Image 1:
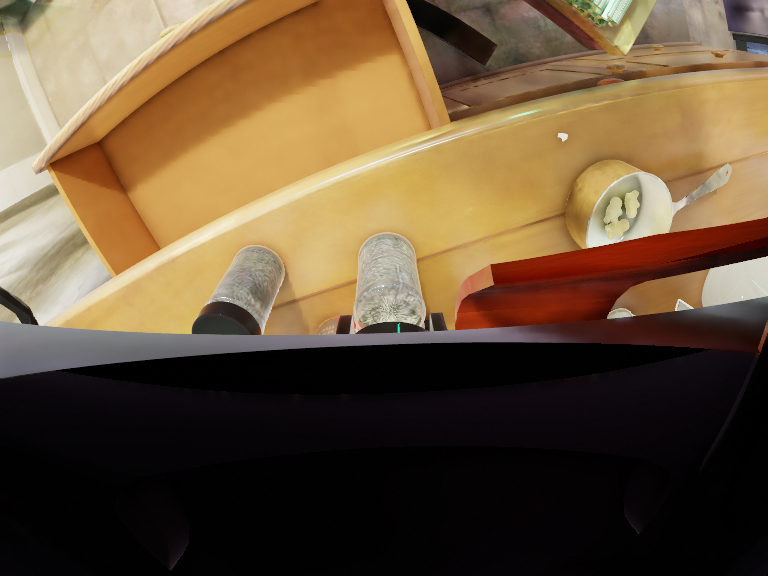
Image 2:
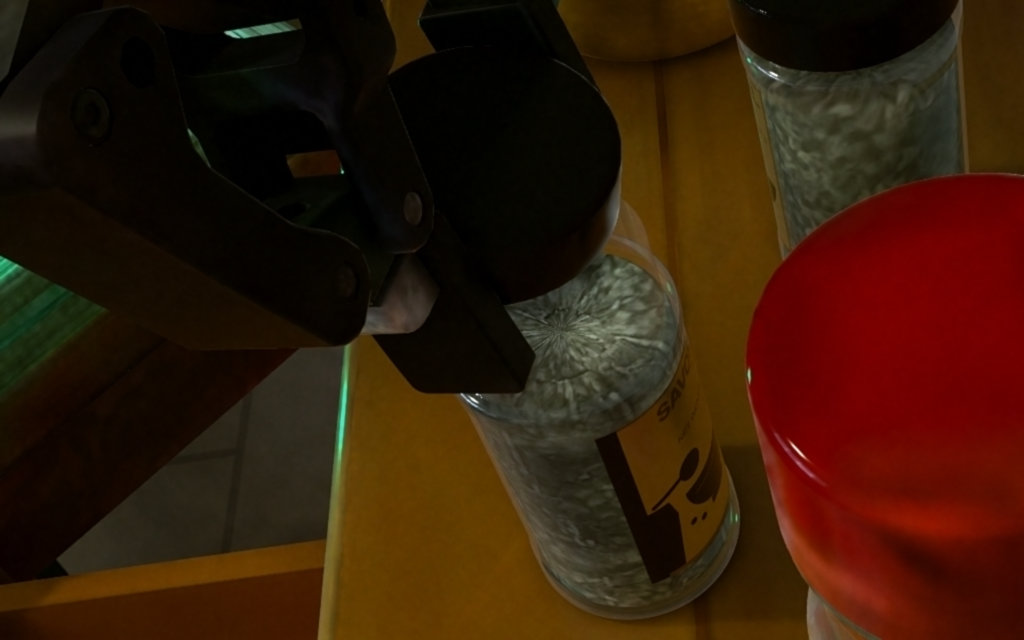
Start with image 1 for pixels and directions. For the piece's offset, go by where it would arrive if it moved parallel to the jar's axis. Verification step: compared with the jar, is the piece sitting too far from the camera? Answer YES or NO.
NO
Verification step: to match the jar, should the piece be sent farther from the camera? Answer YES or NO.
YES
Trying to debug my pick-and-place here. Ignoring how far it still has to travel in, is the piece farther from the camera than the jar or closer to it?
Closer
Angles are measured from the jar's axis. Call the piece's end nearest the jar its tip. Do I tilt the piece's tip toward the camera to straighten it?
No.
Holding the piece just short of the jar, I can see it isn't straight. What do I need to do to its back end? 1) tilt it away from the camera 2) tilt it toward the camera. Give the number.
2
